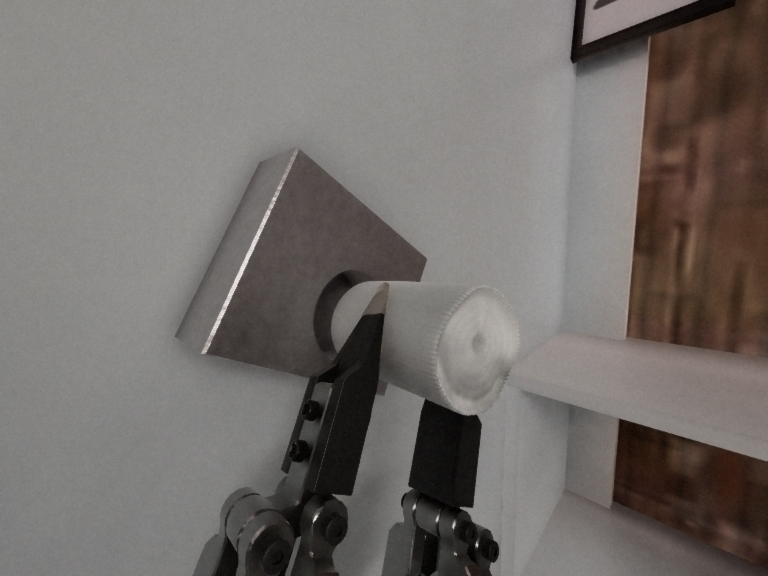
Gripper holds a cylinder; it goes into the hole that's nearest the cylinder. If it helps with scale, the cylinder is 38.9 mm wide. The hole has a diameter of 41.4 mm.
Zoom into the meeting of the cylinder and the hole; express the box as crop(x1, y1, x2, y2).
crop(240, 120, 570, 450)
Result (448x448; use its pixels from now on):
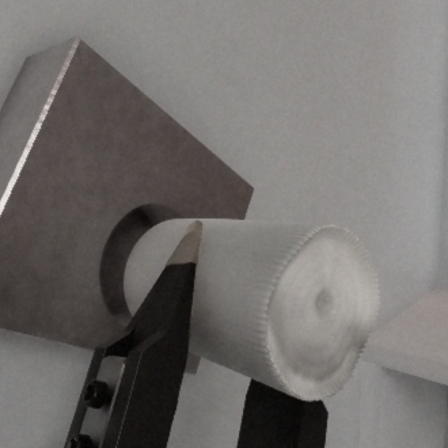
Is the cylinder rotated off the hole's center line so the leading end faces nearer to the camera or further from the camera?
further
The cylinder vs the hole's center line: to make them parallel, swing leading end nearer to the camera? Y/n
yes
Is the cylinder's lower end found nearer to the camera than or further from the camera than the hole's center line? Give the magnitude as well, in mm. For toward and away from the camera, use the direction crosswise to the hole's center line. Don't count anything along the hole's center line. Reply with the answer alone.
5.8 mm further
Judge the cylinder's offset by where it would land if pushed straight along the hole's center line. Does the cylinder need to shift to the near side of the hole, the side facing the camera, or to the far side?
near
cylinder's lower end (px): (173, 277)
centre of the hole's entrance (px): (152, 266)
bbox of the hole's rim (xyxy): [99, 203, 195, 329]
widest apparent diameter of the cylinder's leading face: 115 px
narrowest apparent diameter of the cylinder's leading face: 95 px
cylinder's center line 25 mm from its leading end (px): (219, 287)
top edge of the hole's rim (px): (166, 205)
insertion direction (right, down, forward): [-0.73, -0.08, 0.68]
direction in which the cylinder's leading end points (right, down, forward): [-0.56, -0.02, 0.83]
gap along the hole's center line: 5.0 mm
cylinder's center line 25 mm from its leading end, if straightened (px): (233, 290)
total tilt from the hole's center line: 13°
